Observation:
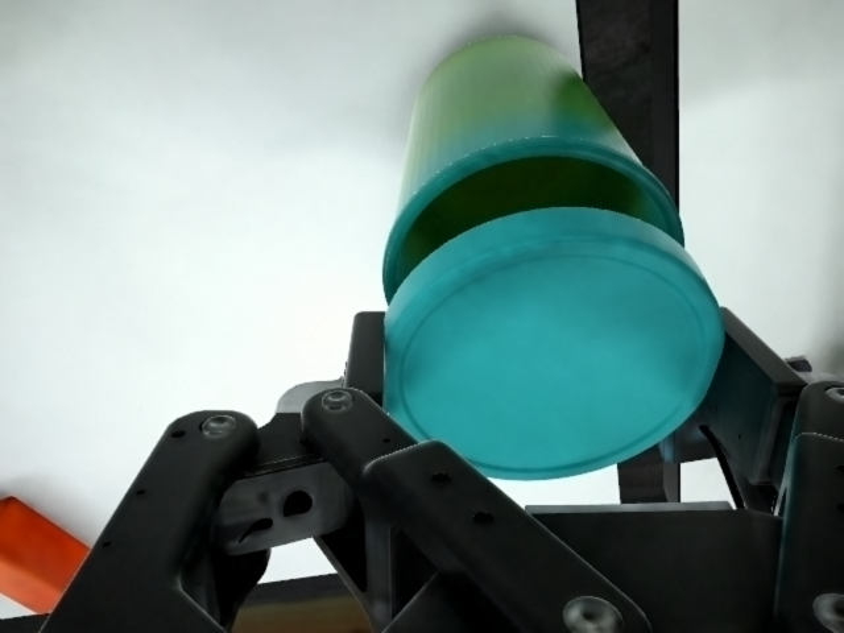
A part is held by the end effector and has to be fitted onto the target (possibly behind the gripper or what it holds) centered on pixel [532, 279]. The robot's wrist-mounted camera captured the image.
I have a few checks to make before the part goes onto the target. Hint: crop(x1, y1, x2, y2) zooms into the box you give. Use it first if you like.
crop(260, 20, 780, 540)
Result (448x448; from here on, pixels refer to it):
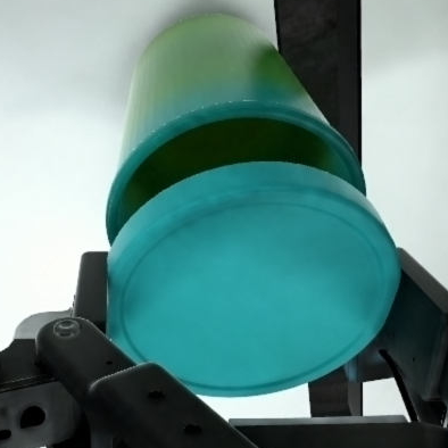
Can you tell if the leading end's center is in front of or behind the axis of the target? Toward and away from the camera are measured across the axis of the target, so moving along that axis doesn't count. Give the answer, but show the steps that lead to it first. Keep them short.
Leading end at [244, 281], target at [235, 224]
Gap along the axis ≈ 10.5 mm
Pushed straight on, it lands at [238, 254]
Its miss has a component of 30.2 px away from the viewer
Scale that way ≈ 2.86 px/mm
Offset = 30.2 / 2.86 = 10.6 mm
Final answer: behind
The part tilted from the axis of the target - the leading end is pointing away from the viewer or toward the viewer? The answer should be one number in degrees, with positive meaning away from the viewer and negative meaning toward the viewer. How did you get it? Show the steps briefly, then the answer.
Leading end at [244, 281]
10 mm back along its center line: [251, 309]
If it were straight, that would be at [250, 310]
The difference has a component of 0.3 px toward the viewer
At about 2.78 px/mm, that's 0.3 / 2.78 = 0.1 mm
Its rear end leans asin(0.1 / 10) = 1° that way, so its leading end points away from the viewer
Final answer: 1
